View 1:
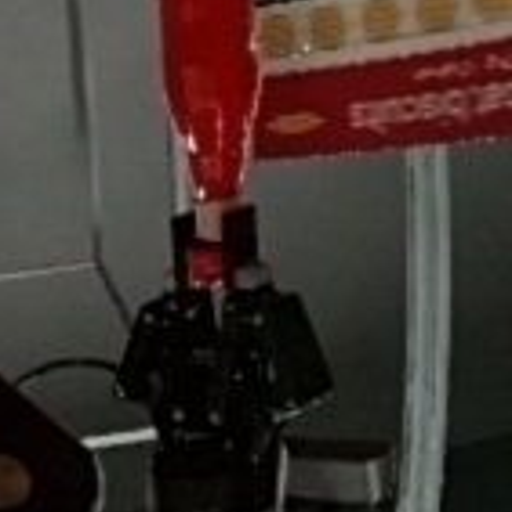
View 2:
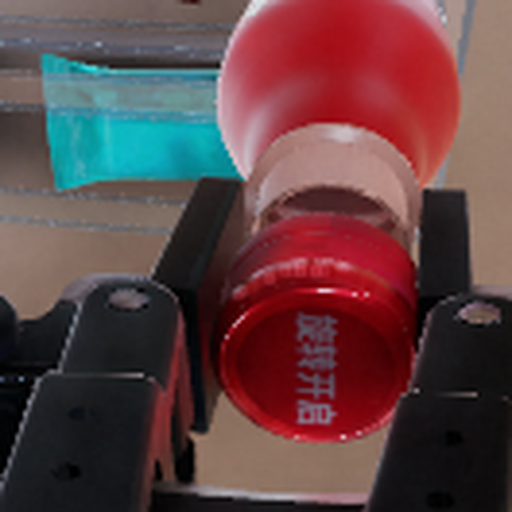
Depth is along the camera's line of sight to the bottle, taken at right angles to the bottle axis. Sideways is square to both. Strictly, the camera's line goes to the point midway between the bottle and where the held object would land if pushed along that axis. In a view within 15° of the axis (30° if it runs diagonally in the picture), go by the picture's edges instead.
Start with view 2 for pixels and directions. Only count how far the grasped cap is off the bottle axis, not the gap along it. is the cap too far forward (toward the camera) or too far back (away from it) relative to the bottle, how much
too far back, 4.4 mm
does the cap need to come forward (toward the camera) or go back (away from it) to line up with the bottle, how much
forward, 4.4 mm
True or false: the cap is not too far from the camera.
False
